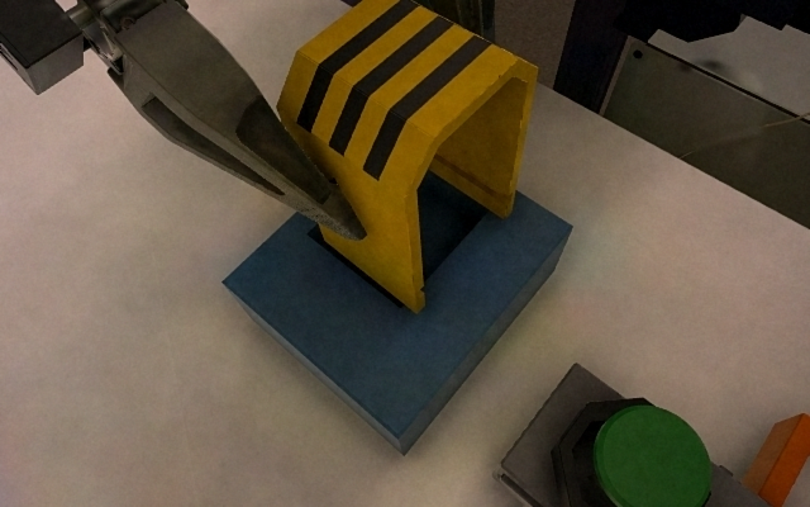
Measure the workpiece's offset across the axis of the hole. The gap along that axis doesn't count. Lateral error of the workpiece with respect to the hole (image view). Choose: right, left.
Right
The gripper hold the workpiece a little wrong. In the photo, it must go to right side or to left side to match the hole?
Left side
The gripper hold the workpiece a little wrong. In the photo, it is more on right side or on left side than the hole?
Right side
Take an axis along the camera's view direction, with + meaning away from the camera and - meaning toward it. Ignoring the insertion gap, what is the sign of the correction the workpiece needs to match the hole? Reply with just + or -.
+
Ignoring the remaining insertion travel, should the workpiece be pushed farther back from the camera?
Yes.
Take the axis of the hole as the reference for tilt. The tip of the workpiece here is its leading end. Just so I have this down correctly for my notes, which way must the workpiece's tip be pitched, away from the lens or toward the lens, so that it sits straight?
Away
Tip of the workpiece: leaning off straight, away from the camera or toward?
Toward
